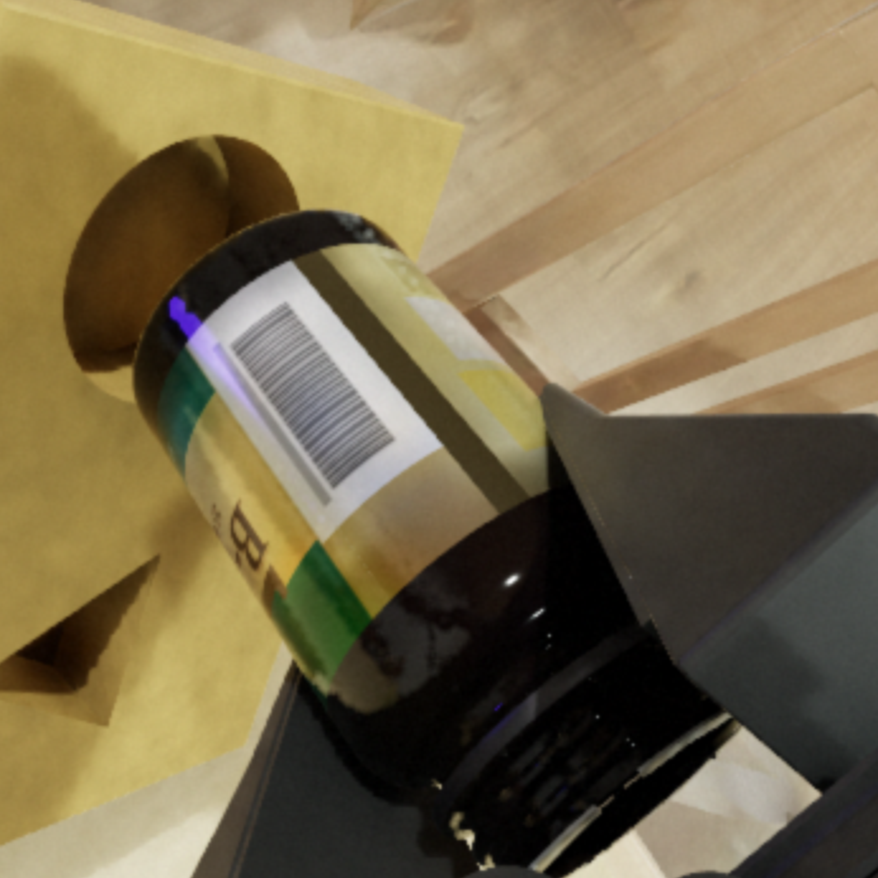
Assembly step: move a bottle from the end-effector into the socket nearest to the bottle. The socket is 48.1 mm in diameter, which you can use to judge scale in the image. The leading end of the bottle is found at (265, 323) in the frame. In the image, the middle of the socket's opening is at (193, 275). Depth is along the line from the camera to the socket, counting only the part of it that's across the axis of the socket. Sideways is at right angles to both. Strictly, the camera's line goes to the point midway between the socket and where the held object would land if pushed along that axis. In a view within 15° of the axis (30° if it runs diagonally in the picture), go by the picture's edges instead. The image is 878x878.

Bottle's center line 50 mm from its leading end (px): (448, 561)
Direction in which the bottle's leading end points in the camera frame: [-0.55, -0.65, 0.52]
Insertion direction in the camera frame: [-0.71, -0.43, 0.56]
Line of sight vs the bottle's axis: 52.8°
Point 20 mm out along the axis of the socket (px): (270, 324)
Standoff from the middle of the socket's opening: 18.8 mm
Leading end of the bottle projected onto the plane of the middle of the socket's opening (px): (193, 277)
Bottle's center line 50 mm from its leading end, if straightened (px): (509, 478)
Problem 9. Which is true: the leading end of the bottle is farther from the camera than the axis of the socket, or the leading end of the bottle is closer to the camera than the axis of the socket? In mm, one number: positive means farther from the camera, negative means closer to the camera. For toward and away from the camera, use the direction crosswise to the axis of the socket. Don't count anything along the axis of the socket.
0.3
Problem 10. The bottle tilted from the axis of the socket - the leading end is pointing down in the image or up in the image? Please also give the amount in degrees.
Up, 15.9°
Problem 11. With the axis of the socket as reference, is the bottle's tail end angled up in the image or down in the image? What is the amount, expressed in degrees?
Down, 15.9°
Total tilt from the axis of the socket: 16.1°
